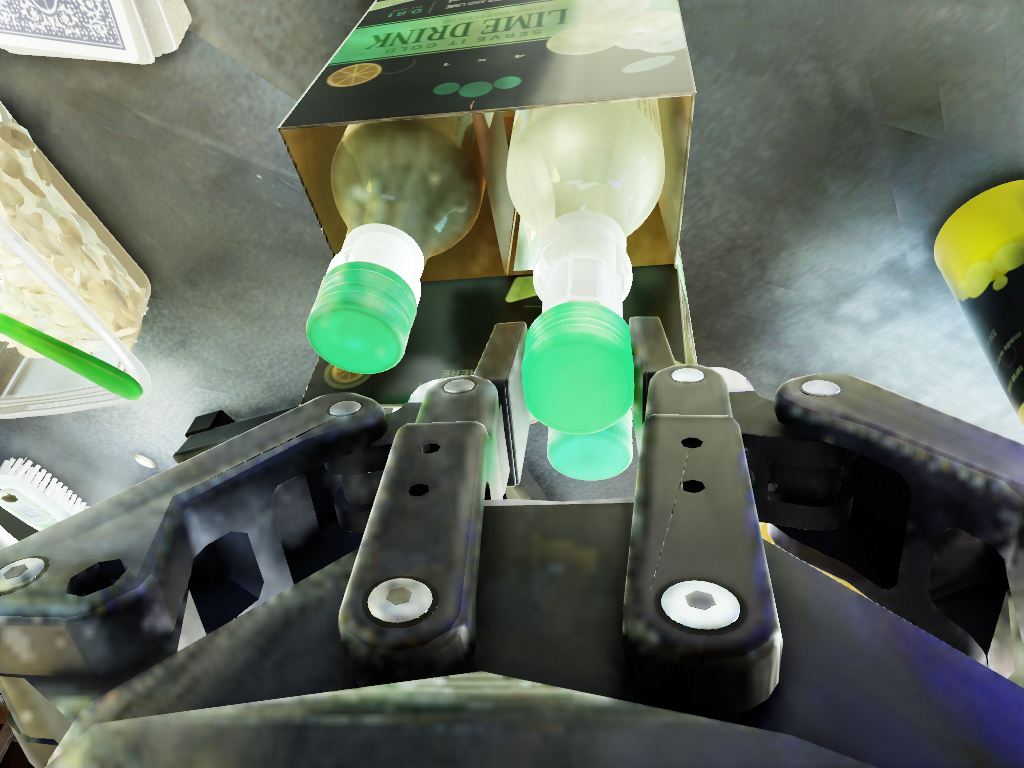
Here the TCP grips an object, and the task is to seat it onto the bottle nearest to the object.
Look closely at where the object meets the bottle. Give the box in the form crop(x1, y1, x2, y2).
crop(410, 240, 640, 470)
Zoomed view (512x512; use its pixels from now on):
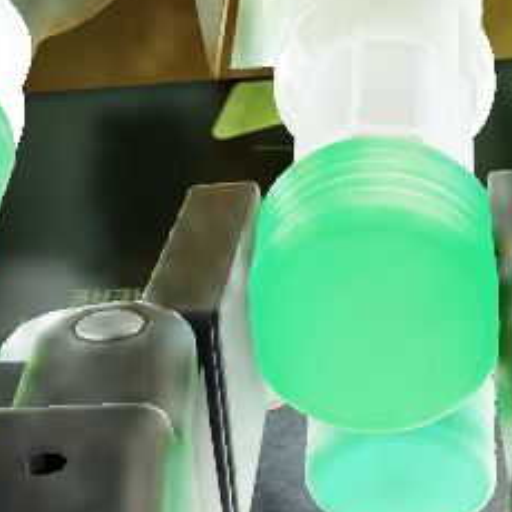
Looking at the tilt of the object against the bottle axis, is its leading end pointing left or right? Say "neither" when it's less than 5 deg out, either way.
neither
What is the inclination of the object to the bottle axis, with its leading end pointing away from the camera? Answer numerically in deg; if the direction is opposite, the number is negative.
17
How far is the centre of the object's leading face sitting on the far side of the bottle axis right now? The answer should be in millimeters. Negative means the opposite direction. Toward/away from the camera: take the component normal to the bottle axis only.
0
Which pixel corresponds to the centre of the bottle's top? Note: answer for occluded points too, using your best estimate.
(380, 191)
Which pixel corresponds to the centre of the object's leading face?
(377, 240)
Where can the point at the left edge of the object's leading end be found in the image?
(256, 237)
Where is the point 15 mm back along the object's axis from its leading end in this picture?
(373, 315)
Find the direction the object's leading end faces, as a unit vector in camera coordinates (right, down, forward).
[0.11, -0.52, 0.85]
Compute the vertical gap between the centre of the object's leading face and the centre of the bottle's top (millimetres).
8 mm
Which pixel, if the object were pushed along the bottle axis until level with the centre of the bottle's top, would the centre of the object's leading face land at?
(378, 189)
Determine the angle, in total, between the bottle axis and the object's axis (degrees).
17 deg
